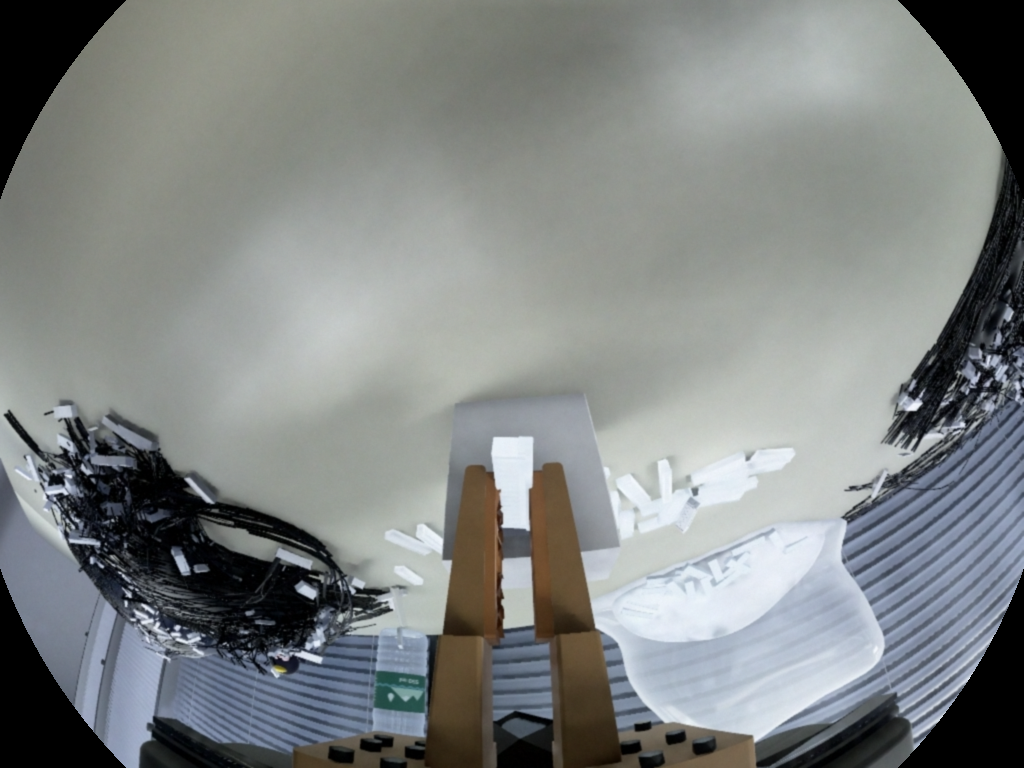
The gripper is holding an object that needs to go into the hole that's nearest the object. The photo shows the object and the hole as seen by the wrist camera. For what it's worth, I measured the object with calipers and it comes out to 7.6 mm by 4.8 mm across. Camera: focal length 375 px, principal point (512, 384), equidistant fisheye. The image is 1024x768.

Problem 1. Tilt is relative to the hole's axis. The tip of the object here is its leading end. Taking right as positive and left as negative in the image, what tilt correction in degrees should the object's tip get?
1.7°

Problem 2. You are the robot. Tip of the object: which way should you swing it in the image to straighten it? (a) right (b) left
a

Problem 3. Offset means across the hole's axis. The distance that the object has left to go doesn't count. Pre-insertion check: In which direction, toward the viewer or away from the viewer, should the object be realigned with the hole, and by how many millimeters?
Away from the viewer, 3 mm

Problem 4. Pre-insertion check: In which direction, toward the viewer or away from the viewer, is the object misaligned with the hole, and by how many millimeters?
Toward the viewer, 3 mm

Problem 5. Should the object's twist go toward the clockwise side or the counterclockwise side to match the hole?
counterclockwise

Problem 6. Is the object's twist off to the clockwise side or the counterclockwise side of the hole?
clockwise

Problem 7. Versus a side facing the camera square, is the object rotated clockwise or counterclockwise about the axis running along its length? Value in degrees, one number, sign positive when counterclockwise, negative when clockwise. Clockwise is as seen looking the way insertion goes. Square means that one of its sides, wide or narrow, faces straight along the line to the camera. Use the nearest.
-6.6

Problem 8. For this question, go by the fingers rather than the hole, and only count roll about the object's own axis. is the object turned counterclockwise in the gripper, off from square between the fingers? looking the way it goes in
no

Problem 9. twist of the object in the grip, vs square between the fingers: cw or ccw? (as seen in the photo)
cw

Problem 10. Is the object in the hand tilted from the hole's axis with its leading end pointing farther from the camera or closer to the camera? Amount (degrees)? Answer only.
0.7° farther

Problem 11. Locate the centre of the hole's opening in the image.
(510, 524)

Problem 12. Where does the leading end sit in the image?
(516, 522)

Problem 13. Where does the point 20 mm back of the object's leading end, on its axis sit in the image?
(514, 478)

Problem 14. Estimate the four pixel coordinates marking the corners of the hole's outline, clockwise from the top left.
(492, 514), (527, 512), (529, 534), (492, 537)

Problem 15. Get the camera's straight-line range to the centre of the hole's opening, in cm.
10.4 cm

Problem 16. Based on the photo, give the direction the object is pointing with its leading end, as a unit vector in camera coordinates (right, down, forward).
[0.04, 0.74, 0.67]

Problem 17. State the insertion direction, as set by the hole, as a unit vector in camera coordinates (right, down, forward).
[0.07, 0.75, 0.66]

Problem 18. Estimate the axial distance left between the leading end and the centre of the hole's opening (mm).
8

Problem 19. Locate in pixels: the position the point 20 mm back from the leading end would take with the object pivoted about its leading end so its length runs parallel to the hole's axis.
(511, 478)

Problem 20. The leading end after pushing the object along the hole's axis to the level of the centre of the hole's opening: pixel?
(518, 534)
